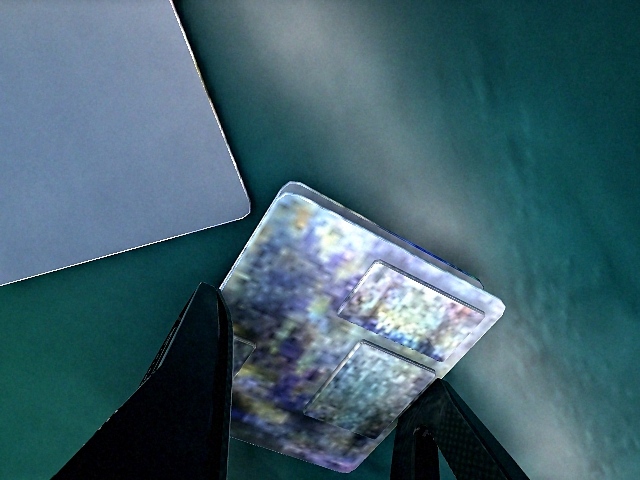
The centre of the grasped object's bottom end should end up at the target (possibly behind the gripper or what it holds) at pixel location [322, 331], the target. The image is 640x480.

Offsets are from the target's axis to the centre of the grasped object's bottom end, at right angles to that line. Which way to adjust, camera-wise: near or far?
Far.
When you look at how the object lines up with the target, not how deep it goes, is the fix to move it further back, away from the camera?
Yes
